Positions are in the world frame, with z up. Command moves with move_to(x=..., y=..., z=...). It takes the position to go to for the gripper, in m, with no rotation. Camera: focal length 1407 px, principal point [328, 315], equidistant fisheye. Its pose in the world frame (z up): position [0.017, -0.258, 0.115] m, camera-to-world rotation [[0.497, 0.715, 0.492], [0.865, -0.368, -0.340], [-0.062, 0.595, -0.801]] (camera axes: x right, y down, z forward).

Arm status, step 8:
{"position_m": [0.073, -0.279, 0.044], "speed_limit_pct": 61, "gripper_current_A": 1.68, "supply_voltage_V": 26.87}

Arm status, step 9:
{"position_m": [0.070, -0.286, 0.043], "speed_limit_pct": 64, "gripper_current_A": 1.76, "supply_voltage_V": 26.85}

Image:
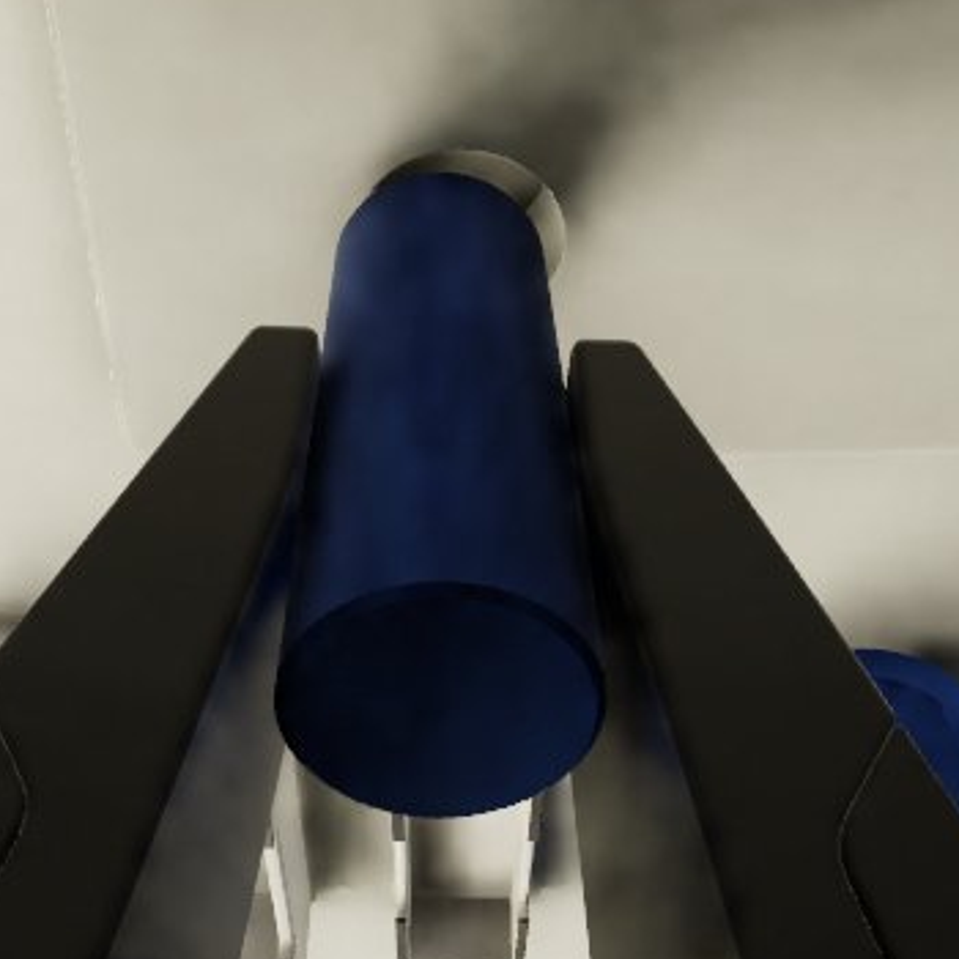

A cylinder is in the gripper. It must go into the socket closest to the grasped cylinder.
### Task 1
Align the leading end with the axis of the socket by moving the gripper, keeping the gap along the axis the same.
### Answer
move_to(x=0.071, y=-0.285, z=0.043)
